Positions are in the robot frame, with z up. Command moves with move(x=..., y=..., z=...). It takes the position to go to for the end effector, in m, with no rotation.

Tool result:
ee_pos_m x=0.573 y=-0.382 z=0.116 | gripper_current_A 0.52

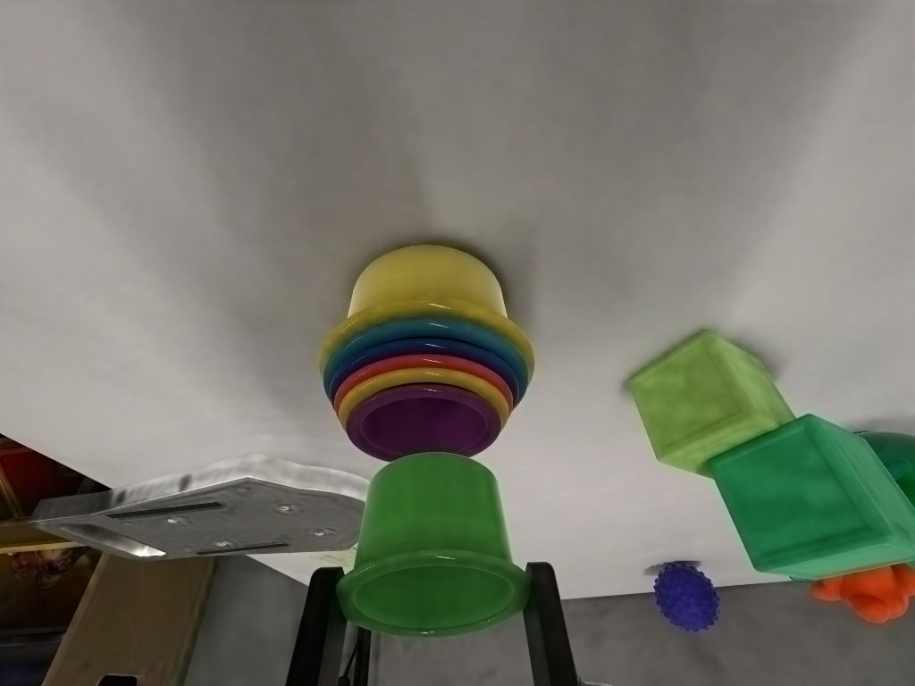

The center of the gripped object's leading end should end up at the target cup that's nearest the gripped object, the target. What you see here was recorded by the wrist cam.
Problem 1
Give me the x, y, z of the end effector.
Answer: x=0.573 y=-0.382 z=0.116

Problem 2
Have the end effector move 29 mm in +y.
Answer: move(x=0.573, y=-0.353, z=0.116)

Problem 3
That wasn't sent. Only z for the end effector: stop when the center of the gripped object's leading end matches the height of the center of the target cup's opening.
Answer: move(x=0.573, y=-0.382, z=0.095)
